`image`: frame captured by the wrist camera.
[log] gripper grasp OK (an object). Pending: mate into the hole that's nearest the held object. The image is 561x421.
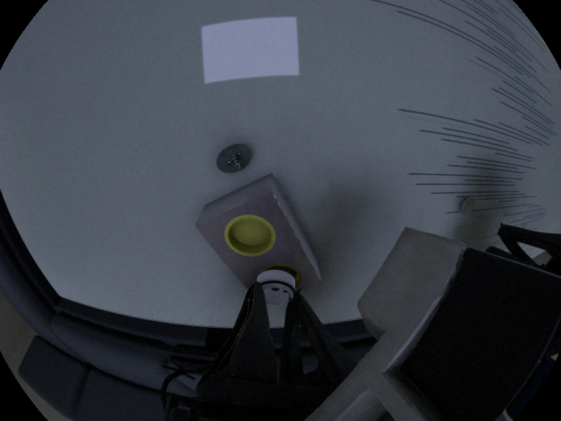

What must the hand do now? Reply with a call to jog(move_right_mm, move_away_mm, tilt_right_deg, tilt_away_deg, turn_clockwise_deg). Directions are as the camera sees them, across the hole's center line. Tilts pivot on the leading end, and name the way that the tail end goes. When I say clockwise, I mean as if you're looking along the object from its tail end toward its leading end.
jog(2.7, 4.0, 4, -7, 0)
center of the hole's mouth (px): (279, 279)
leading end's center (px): (275, 280)
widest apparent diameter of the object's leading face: 38 px
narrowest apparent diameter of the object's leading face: 21 px
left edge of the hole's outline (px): (260, 279)
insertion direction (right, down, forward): [-0.03, -0.50, 0.87]
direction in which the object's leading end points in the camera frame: [0.04, -0.59, 0.80]
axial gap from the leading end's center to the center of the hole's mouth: 5.0 mm
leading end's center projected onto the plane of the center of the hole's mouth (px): (275, 275)
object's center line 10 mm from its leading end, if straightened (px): (276, 291)
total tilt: 8 degrees
